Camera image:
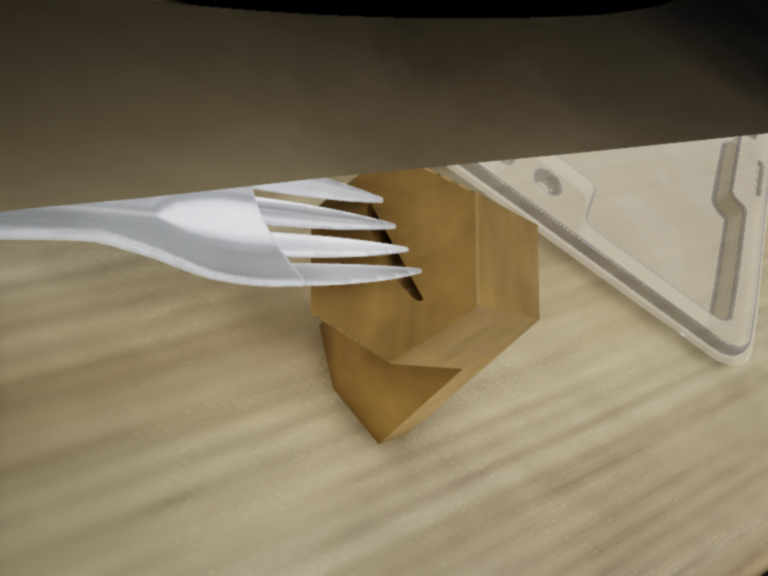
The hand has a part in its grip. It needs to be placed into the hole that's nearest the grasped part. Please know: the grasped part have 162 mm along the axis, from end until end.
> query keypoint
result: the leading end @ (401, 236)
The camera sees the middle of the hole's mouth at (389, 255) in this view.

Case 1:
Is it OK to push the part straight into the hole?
No. Swing the part's tail end 9 degrees toward the top of the picture and 10 degrees to the near side, pivoting on its leading end. Move the part 4.2 mm toward the bottom of the picture and 3.0 mm to the far side. Then guide it straight in.
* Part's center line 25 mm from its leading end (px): (312, 229)
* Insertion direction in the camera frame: [0.45, 0.10, 0.89]
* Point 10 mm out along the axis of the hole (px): (366, 248)
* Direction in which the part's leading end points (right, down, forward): [0.64, 0.01, 0.77]
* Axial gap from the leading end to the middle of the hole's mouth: 3.3 mm
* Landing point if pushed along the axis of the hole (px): (409, 239)
